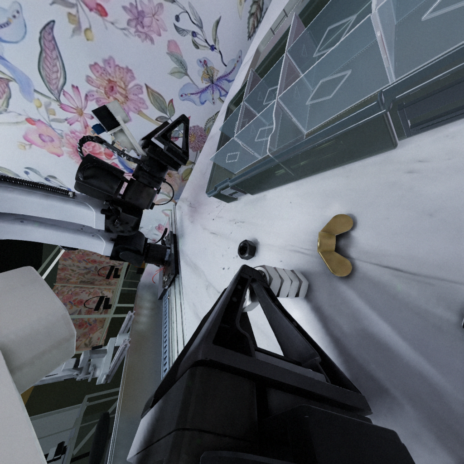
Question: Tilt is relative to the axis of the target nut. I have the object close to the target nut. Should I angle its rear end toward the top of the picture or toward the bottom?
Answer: Top
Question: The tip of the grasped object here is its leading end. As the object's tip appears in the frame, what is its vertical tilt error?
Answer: Tip tilted up
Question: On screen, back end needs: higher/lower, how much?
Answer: Higher, 5°
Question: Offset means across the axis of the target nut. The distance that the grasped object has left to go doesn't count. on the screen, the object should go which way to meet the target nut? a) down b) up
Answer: b
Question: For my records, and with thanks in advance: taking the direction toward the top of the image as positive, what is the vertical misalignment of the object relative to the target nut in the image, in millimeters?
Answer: -9.1 mm
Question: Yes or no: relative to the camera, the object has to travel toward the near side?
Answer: Yes
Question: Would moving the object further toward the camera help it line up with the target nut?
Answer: Yes
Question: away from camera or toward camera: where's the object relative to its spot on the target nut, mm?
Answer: away from camera, 5.8 mm
